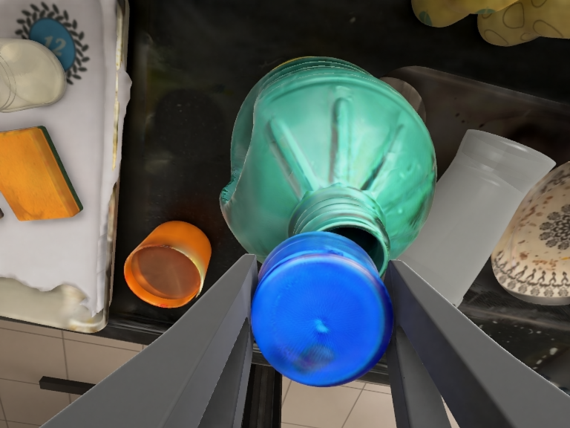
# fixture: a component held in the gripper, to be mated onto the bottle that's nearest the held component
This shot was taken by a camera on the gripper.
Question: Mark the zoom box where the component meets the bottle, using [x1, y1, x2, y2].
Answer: [220, 190, 440, 410]
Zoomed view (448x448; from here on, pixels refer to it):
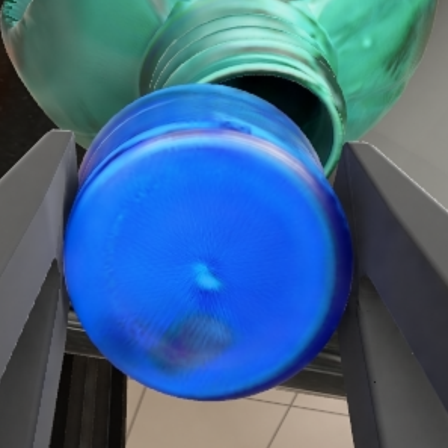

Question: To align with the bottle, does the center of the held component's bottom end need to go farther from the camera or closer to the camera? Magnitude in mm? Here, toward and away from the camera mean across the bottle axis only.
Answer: 2 mm closer

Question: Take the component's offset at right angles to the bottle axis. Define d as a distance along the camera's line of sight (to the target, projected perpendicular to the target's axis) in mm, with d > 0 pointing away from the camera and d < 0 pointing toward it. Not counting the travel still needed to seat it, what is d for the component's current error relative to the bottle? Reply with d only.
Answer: 2

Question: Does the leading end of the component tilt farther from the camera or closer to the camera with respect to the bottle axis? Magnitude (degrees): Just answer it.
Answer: 21° farther
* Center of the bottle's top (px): [253, 147]
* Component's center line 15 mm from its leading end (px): [204, 249]
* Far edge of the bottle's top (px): [264, 217]
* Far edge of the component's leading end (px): [223, 322]
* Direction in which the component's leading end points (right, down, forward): [0.06, -0.10, 0.99]
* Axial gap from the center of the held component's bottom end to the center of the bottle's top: 9 mm
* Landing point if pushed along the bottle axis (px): [194, 165]
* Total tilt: 21°
